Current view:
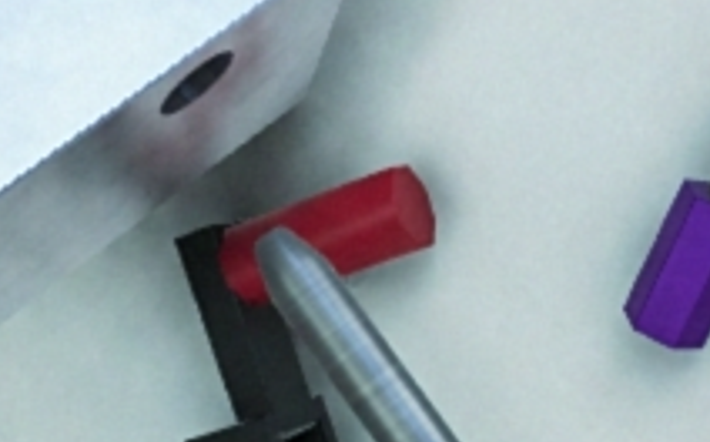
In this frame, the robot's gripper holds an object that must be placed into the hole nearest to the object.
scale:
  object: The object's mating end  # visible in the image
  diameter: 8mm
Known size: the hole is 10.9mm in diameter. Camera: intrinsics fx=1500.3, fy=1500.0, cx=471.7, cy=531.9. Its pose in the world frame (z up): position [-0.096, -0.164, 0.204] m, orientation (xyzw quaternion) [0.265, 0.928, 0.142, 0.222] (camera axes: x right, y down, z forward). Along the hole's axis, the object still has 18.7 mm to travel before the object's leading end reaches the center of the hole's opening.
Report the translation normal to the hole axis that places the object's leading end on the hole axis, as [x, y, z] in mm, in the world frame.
[-3.9, -0.5, -3.3]

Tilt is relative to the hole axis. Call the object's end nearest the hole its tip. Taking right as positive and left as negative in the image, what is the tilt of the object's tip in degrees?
4°

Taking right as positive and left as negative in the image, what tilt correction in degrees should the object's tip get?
-4°

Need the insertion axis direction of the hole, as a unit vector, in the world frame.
[0.12, -0.99, 0.00]

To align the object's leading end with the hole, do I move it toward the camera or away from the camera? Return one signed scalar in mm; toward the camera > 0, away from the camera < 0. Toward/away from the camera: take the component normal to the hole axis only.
-1.0

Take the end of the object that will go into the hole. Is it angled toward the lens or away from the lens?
Away from the lens

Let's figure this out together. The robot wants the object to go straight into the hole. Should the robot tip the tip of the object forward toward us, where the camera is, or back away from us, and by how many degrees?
Forward toward us, 5 degrees.

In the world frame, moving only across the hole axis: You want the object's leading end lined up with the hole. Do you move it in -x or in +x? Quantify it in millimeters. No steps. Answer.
3.9 mm -x

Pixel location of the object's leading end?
(268, 237)

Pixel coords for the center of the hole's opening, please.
(196, 83)

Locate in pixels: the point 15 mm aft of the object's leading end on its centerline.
(344, 341)

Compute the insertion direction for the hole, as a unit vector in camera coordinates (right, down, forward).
[-0.64, -0.76, -0.09]

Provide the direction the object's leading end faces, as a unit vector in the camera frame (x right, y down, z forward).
[-0.59, -0.81, 0.00]

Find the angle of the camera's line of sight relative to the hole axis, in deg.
76

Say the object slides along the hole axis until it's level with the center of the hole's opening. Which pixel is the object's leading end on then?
(162, 110)
